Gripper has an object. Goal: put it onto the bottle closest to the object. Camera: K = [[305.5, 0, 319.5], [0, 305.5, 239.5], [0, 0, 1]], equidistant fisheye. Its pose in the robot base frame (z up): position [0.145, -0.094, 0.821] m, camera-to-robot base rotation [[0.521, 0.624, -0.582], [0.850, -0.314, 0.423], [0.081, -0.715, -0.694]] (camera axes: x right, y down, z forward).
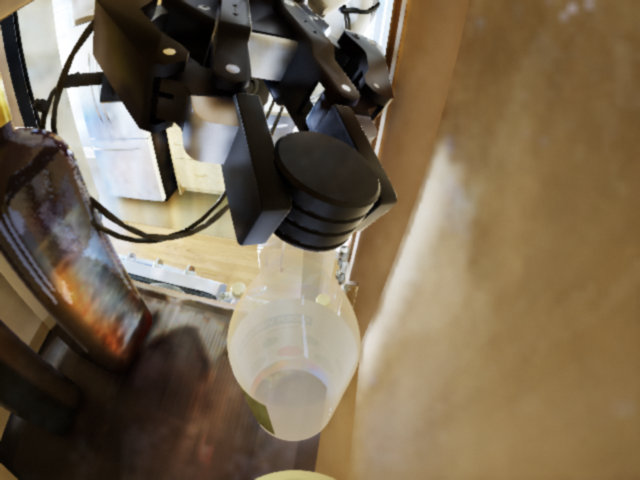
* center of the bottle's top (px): (296, 247)
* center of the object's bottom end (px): (305, 210)
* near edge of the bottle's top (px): (295, 278)
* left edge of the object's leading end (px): (256, 196)
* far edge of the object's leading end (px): (308, 179)
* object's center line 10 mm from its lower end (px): (318, 185)
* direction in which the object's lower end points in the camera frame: [-0.38, 0.61, 0.70]
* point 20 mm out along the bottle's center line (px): (299, 196)
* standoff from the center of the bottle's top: 14.3 mm
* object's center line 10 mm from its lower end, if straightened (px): (307, 181)
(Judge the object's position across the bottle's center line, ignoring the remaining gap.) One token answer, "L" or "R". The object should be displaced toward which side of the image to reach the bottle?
L
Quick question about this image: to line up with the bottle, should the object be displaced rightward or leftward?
It should be displaced leftward.
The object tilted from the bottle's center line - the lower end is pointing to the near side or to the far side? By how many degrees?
5° to the far side
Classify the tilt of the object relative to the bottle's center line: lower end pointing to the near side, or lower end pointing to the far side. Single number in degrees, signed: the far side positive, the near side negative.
5
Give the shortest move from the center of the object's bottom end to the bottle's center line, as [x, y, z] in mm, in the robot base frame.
[-0.2, -2.3, 0.0]
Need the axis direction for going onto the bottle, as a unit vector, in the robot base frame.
[0.00, 0.00, -1.00]
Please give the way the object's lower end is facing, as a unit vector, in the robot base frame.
[-0.23, -0.22, -0.95]
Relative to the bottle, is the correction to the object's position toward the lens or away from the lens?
Toward the lens
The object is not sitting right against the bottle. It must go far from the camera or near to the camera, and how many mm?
Near to the camera, by 1.0 mm.
